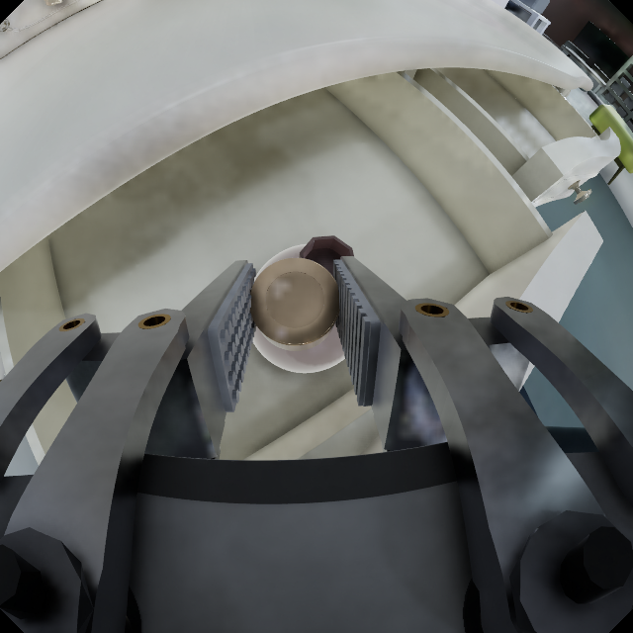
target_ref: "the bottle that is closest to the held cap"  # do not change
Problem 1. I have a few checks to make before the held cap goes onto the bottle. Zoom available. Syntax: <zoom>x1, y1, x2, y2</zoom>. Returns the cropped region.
<zoom>130, 190, 390, 450</zoom>
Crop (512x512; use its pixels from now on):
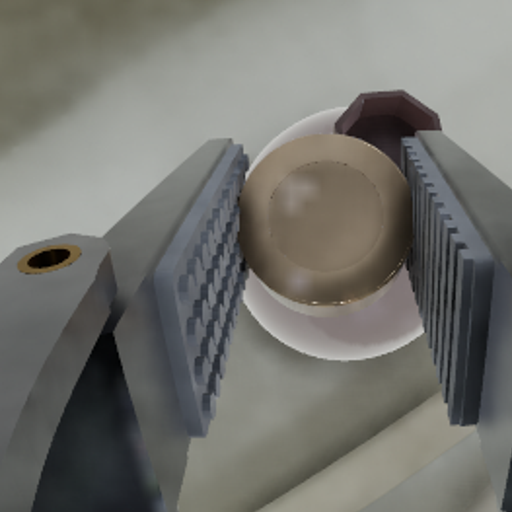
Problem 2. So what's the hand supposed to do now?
Tilt the held cap's upper end 5° right, pivoting on its leading end. Move the held cap 0.49 cm right and 2.55 cm away from the camera. Then push it straight on.
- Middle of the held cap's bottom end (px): (327, 238)
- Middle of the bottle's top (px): (391, 138)
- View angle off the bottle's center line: 26°
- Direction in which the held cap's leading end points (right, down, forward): [-0.04, 0.23, 0.97]
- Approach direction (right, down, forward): [-0.13, 0.24, 0.96]
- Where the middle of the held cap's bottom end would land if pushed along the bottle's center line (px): (326, 243)
